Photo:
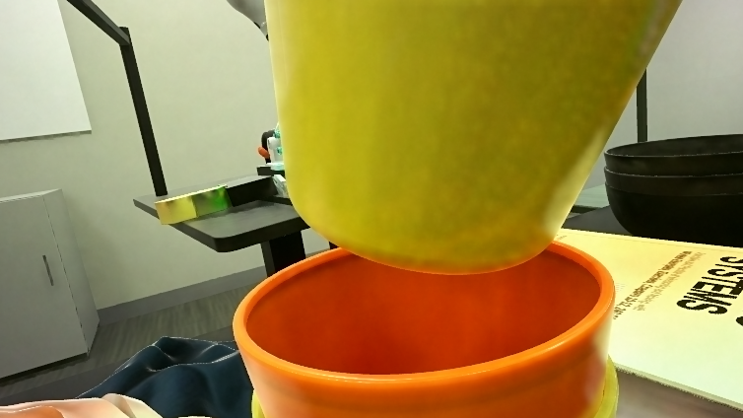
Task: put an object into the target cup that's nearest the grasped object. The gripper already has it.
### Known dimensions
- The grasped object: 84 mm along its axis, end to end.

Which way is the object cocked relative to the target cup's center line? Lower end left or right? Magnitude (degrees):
left, 15°

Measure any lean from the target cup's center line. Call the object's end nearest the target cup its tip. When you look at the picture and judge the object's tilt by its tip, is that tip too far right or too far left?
The tip is too far left.

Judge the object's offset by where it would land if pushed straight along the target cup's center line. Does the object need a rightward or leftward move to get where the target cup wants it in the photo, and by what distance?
Leftward, 3 mm

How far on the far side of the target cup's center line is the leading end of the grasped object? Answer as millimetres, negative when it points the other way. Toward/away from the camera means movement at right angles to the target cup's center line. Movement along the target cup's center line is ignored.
4

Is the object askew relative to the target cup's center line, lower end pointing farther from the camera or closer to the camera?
farther

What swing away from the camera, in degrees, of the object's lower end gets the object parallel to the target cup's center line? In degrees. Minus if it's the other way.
-14
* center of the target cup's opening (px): (413, 277)
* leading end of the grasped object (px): (417, 213)
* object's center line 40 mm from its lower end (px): (452, 16)
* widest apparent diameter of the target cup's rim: 358 px
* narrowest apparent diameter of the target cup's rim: 136 px
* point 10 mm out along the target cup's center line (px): (408, 233)
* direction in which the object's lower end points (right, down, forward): [-0.12, 0.89, 0.43]
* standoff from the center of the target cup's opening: 13 mm
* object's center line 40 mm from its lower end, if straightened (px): (394, 22)
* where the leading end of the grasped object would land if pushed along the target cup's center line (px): (424, 270)
